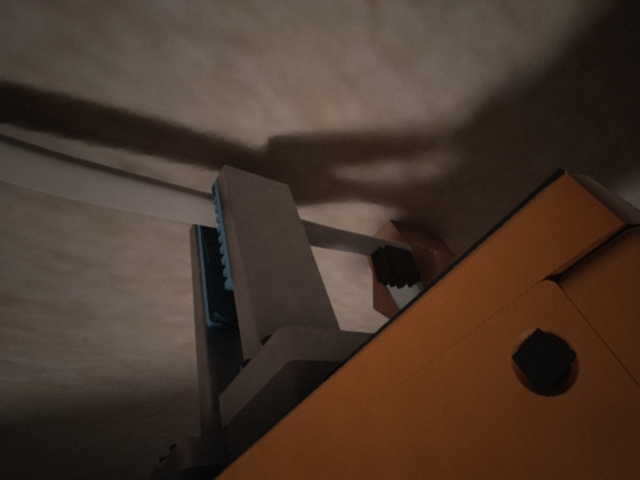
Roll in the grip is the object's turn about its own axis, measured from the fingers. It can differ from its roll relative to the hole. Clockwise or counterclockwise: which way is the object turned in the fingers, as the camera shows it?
clockwise

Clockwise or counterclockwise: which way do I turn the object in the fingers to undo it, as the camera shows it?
counterclockwise

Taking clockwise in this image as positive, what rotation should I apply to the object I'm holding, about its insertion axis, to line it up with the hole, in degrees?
-7°

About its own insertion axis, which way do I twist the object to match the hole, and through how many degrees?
Counterclockwise, through 7 degrees.

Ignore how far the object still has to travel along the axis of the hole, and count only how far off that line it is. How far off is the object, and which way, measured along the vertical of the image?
7 mm toward the top

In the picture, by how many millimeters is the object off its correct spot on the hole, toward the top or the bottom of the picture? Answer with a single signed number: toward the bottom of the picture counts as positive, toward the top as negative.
-7 mm

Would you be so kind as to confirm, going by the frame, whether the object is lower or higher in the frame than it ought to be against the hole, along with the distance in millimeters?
Higher, 7 mm

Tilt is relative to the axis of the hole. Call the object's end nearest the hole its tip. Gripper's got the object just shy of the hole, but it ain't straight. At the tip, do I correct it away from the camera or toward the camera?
Away

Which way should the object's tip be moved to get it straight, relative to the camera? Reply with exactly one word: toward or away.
away

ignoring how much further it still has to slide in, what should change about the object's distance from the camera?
make it farther

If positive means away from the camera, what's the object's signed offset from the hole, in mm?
-7 mm
